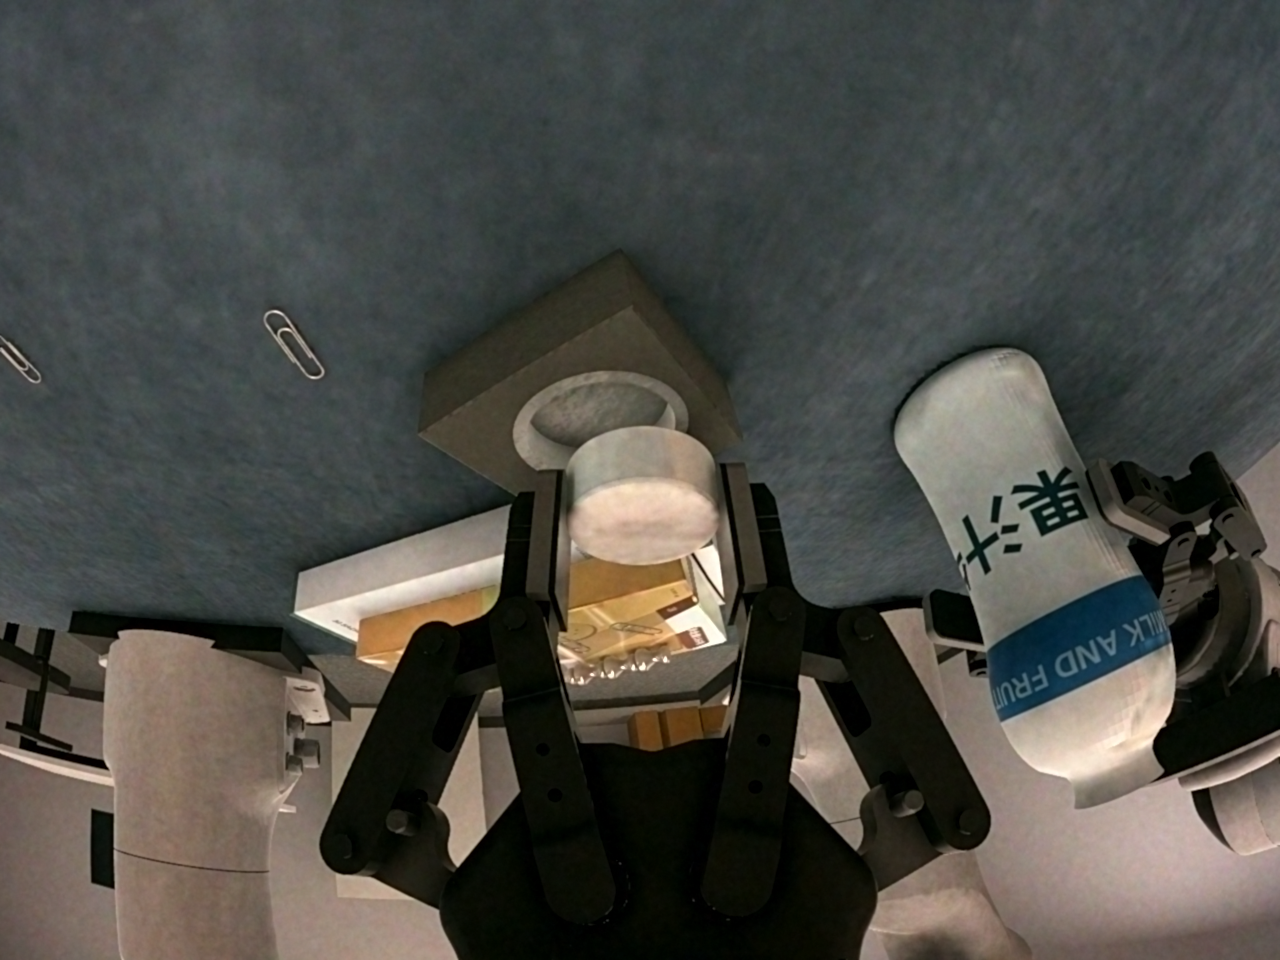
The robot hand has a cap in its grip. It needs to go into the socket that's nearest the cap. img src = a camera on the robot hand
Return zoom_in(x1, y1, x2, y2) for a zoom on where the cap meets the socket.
zoom_in(530, 230, 840, 540)
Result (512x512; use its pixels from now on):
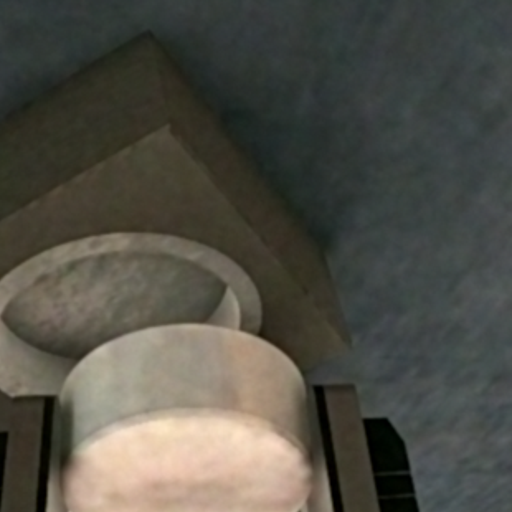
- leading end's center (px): (183, 405)
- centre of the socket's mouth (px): (118, 335)
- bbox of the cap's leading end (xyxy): [59, 322, 305, 474]
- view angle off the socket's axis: 51.9°
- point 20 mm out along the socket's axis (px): (131, 434)
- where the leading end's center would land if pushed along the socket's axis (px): (172, 344)

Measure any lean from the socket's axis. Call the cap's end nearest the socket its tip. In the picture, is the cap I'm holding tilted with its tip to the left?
No

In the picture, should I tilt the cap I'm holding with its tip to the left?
Yes

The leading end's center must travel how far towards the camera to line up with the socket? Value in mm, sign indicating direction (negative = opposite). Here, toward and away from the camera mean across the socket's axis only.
4.9

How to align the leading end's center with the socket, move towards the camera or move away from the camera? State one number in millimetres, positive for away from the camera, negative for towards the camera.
-4.9

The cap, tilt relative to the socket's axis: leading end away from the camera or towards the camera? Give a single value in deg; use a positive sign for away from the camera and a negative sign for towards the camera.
4.3
